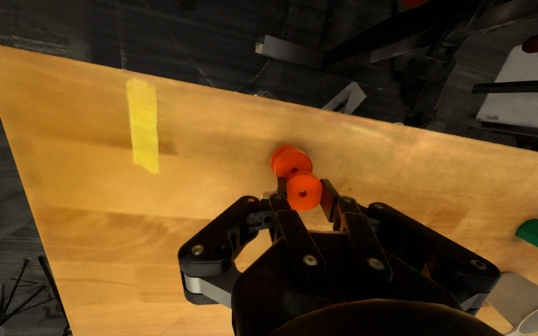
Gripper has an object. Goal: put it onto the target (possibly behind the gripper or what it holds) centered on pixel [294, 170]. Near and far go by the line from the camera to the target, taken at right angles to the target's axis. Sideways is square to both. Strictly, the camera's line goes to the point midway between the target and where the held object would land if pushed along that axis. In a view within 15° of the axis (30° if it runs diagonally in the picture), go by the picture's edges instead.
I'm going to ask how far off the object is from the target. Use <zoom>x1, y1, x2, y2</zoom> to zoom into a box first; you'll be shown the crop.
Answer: <zoom>250, 130, 370, 250</zoom>
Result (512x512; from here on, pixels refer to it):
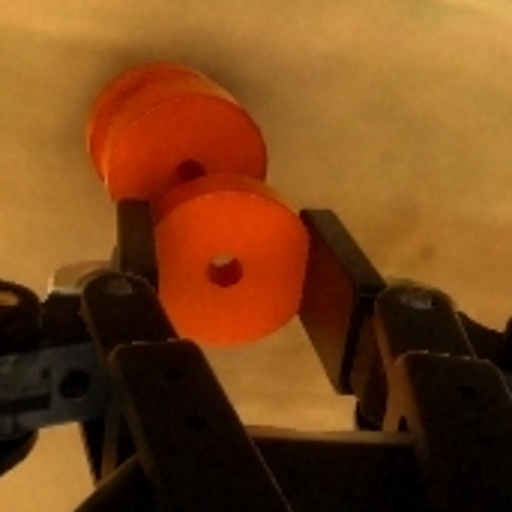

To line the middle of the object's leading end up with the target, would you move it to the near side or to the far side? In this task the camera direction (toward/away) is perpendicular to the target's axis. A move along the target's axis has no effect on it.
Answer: near side

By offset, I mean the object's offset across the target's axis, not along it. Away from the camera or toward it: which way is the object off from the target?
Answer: away

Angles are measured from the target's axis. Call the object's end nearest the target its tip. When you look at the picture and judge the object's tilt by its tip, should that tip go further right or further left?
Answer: The tip should go further left.

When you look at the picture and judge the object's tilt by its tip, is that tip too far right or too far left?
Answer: The tip is too far right.
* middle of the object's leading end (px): (220, 250)
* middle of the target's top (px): (189, 173)
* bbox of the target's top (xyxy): [107, 94, 268, 246]
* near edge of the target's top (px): (149, 107)
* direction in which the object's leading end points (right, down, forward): [0.03, -0.35, 0.94]
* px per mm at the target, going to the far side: 4.0
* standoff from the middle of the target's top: 10 mm
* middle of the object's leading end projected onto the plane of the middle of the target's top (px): (207, 228)
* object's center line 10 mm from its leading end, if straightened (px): (233, 273)
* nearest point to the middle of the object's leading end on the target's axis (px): (201, 192)
